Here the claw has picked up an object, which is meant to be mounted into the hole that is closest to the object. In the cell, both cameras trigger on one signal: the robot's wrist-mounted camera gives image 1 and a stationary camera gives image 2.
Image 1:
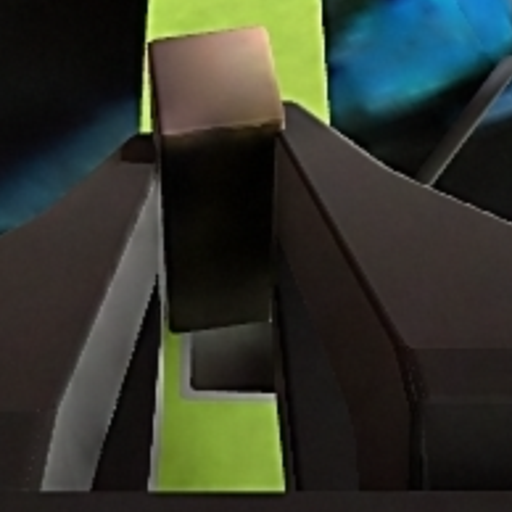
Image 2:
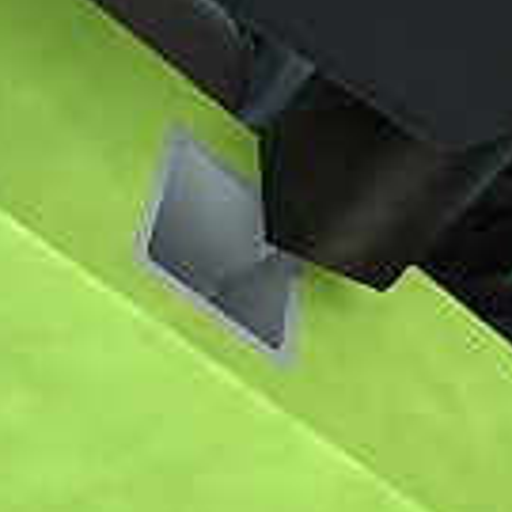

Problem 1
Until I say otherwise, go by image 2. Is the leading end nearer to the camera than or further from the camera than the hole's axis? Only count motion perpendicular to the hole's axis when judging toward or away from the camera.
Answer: further

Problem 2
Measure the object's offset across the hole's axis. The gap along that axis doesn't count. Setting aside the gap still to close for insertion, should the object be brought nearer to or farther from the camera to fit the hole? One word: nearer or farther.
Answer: nearer

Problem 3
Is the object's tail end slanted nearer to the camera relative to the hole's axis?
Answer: yes

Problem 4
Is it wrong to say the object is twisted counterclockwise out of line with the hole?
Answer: No

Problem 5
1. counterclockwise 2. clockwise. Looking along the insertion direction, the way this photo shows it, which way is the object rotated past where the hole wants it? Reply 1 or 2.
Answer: 1

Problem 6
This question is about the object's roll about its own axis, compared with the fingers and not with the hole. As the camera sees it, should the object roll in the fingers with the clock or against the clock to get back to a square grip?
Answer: with the clock

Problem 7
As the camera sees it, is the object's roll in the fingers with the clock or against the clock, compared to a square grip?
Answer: against the clock

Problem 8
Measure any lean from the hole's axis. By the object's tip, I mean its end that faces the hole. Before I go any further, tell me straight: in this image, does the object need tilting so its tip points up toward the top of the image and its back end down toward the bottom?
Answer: Yes

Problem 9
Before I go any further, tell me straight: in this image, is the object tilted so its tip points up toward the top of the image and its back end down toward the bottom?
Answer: No
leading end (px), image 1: x=214, y=283
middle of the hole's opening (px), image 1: x=248, y=342
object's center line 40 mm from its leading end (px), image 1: x=214, y=79
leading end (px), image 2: x=317, y=215
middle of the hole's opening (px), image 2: x=227, y=241
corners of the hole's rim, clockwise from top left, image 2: x=179, y=137, x=296, y=229, x=280, y=354, x=144, y=255
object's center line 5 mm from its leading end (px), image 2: x=360, y=167
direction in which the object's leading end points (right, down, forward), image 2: [-0.61, 0.71, 0.35]
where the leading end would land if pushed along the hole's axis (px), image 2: x=282, y=242
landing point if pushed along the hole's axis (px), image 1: x=213, y=303
